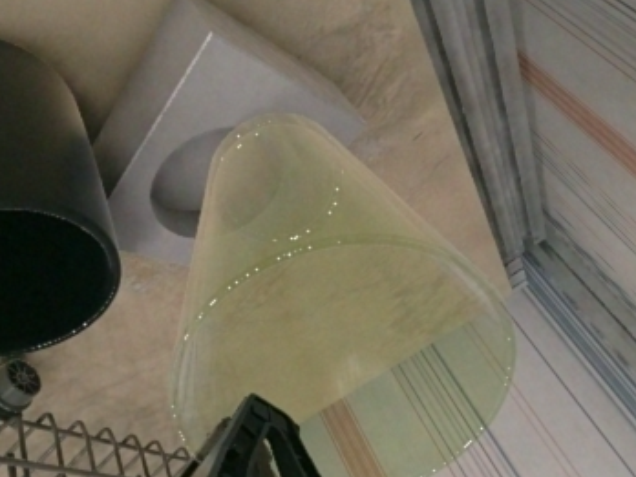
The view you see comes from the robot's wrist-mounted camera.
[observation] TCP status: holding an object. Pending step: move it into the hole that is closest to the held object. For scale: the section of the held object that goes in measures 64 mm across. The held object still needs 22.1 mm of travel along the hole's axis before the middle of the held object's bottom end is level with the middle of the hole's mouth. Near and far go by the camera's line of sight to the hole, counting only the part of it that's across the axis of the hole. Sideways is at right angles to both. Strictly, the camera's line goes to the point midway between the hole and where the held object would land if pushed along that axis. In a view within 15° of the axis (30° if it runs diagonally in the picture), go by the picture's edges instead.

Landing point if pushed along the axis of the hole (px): [258, 152]
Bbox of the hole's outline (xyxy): [150, 127, 282, 238]
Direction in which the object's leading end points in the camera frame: [-0.07, -0.54, 0.84]
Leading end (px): [276, 182]
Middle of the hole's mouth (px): [218, 187]
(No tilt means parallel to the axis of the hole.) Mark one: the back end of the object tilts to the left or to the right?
left
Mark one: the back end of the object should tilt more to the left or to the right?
right
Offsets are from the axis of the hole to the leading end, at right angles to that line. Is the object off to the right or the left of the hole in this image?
The right
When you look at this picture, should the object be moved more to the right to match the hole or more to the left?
left
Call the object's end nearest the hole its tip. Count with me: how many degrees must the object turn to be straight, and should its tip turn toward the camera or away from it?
26 degrees, toward the camera.
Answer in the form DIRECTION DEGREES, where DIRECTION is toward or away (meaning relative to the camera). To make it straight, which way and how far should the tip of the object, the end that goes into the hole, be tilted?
toward 26
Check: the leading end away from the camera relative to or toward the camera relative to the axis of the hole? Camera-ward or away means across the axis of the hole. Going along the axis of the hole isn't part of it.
Toward
